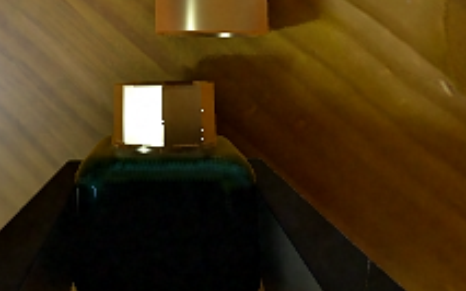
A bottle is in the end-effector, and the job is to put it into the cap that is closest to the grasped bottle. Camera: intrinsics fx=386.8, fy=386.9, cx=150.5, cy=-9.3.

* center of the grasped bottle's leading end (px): [163, 82]
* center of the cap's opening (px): [210, 35]
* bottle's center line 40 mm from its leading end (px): [165, 253]
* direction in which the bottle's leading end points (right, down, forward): [-0.01, -0.98, 0.20]
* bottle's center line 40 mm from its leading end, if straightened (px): [162, 249]
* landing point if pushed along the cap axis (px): [163, 33]
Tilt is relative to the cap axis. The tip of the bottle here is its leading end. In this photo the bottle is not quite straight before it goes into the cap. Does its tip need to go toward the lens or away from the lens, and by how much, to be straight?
Toward the lens, 3°
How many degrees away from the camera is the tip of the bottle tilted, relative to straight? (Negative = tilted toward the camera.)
3°
